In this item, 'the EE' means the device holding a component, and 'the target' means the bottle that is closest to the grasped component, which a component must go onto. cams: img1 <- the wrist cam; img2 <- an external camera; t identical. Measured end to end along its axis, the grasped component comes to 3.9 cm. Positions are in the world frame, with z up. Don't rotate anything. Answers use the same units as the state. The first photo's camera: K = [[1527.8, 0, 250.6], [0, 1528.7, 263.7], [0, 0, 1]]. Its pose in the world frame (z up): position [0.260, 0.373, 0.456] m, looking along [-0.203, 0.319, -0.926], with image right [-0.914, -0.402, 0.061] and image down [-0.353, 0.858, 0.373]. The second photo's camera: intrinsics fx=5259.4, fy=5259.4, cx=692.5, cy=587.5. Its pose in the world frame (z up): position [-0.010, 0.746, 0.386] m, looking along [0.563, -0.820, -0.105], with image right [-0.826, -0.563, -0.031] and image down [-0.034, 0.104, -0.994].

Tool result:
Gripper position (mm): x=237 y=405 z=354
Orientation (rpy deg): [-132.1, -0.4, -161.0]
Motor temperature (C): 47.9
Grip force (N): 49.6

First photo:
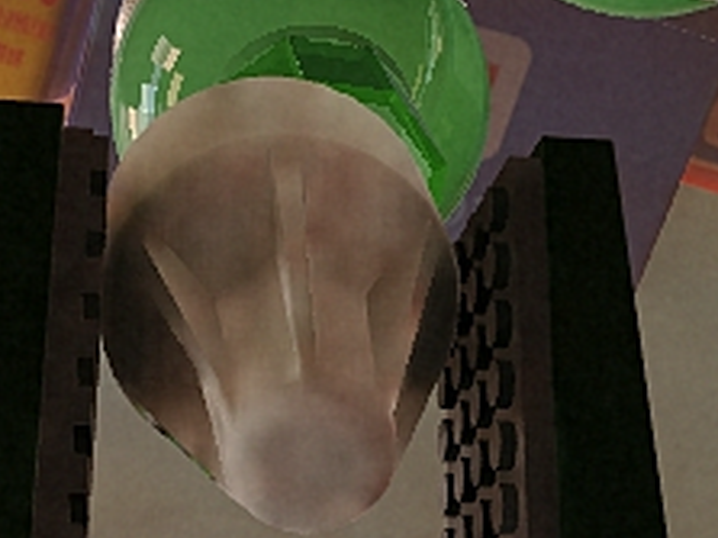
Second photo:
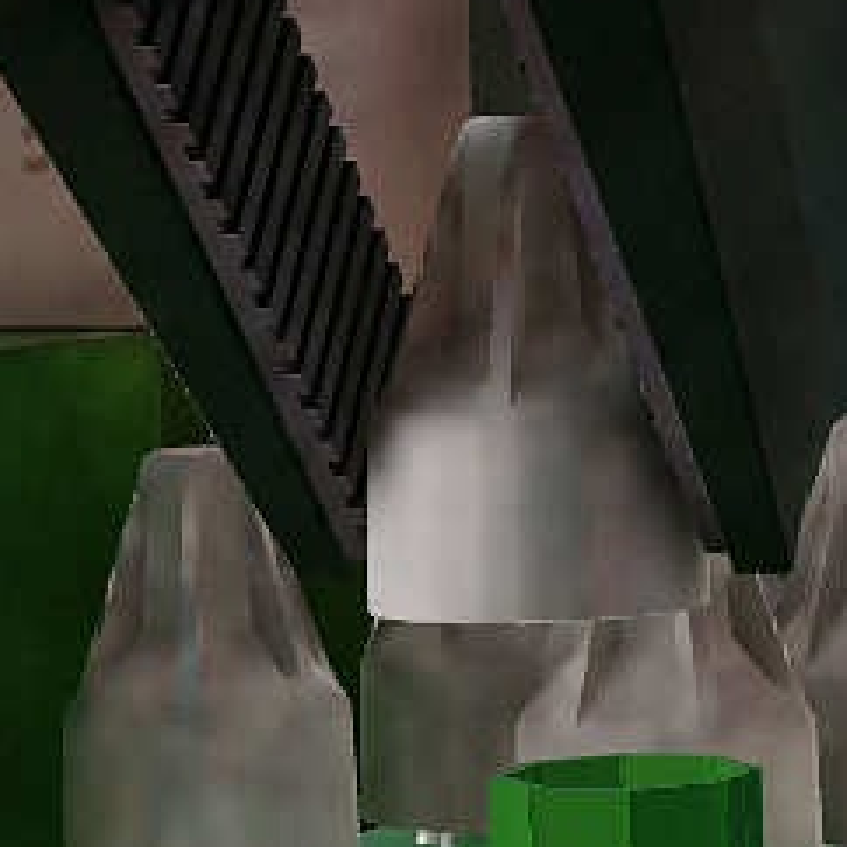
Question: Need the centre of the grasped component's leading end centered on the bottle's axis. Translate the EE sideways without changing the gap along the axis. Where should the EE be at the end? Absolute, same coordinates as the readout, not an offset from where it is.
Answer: x=231 y=403 z=354

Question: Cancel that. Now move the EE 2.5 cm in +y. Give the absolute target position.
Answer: x=237 y=430 z=354
